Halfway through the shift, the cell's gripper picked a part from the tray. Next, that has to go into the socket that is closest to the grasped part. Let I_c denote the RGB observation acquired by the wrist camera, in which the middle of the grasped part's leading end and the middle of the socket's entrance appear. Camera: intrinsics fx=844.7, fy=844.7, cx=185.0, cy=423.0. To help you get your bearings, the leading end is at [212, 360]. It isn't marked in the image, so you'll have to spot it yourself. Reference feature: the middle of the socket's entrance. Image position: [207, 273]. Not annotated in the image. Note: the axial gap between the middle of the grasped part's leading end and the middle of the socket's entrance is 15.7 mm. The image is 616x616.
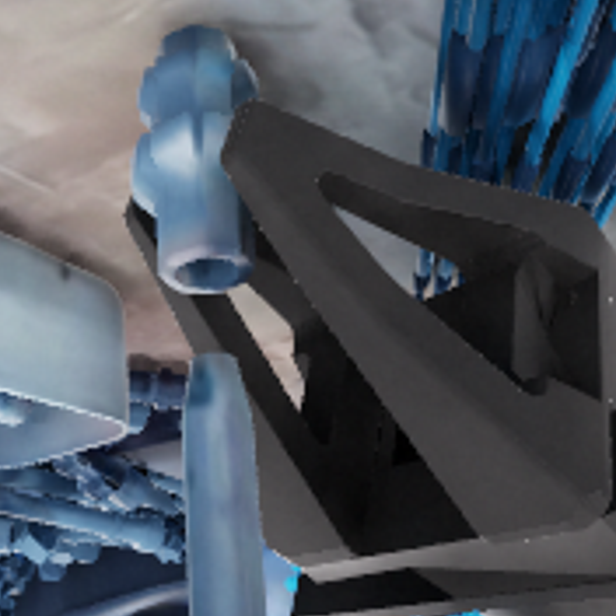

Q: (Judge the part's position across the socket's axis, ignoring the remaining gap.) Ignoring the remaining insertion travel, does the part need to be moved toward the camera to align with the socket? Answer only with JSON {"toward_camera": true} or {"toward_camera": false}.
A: {"toward_camera": false}

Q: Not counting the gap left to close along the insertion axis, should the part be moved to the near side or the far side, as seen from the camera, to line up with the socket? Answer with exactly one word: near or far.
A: far
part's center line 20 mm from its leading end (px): [221, 492]
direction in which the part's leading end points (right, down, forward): [-0.05, -0.96, 0.29]
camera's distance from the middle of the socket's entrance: 13.5 cm
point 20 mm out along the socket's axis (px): [214, 393]
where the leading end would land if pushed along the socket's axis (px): [206, 266]
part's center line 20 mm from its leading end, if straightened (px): [221, 491]
